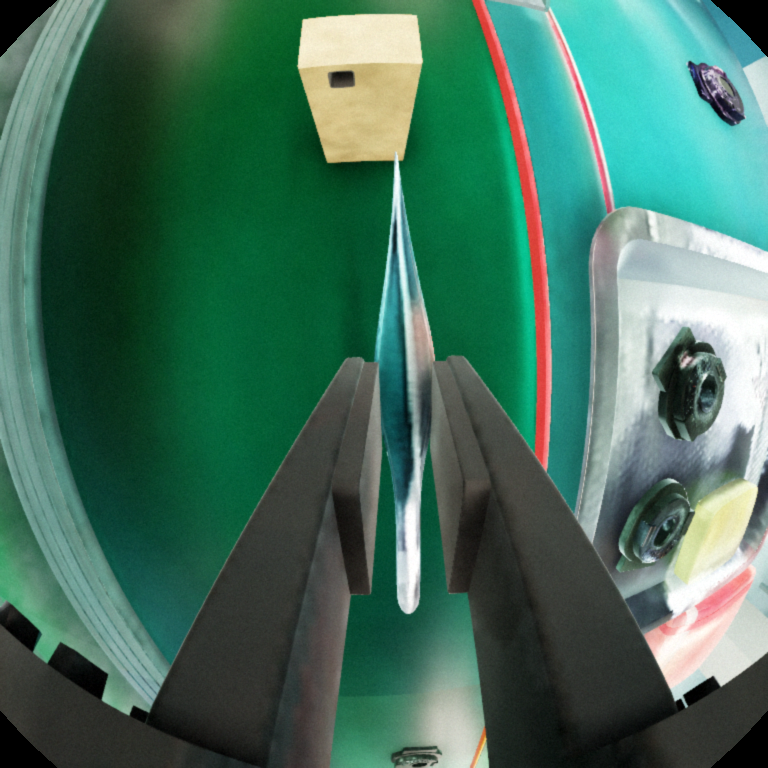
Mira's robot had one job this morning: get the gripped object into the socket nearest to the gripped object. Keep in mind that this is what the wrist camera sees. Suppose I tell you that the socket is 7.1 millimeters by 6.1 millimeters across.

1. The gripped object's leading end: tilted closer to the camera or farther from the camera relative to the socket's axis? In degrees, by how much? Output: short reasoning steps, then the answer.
If it were straight, the gripped object would be seen about 63° from end-on
It's seen about 65° from end-on
Its tail end leans 65 - 63 = 2° farther from the camera, so its leading end points closer to the camera
Final answer: 2 degrees closer
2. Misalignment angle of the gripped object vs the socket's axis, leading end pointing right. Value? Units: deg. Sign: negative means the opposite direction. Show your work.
Leading end at [396, 154]
50 mm back along its center line: [405, 370]
If it were straight, that would be at [403, 371]
The difference has a component of 2.3 px right
At about 4.51 px/mm, that's 2.3 / 4.51 = 0.5 mm
Its tail end leans asin(0.5 / 50) = 1° that way, so its leading end points left
Final answer: -1
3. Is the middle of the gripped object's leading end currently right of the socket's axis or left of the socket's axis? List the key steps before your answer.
Leading end at [396, 154], socket at [341, 79]
Gap along the axis ≈ 27.1 mm
Pushed straight in, it lands at [391, 69]
Its miss has a component of 50.2 px right
Scale that way ≈ 3.94 px/mm
Offset = 50.2 / 3.94 = 12.7 mm
Final answer: right
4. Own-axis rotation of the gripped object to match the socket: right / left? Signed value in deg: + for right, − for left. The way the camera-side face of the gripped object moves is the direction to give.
10
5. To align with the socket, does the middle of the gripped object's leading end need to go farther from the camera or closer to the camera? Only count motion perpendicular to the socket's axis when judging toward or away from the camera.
farther
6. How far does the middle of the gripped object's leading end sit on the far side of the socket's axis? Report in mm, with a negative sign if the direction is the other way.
-3.8
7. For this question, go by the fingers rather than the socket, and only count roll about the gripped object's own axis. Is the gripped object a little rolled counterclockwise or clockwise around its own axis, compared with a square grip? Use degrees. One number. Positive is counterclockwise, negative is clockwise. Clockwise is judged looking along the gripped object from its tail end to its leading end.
5
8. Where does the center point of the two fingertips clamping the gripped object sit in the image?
[405, 407]
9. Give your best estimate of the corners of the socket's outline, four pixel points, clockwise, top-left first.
[328, 72], [352, 71], [354, 86], [331, 87]
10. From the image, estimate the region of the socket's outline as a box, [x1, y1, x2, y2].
[328, 71, 354, 87]
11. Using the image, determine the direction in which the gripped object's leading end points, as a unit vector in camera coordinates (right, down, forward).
[-0.04, -0.98, -0.21]
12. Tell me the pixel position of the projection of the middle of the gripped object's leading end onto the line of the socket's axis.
[341, 162]
